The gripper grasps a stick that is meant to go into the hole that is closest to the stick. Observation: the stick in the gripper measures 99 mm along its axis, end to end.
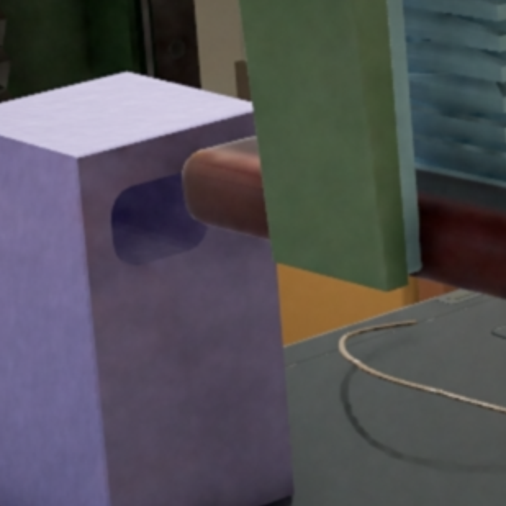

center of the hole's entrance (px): [160, 218]
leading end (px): [217, 176]
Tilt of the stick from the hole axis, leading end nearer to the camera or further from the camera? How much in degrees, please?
further, 1°
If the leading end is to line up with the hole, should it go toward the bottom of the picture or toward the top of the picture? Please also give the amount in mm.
down, 8.0 mm
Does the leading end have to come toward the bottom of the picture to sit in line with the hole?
yes
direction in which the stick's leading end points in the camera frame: [-0.63, -0.18, 0.75]
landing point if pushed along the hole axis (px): [173, 164]
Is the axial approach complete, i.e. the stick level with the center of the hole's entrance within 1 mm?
no
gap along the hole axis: 10.5 mm
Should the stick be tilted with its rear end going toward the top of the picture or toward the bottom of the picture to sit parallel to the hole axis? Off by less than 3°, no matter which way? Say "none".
none
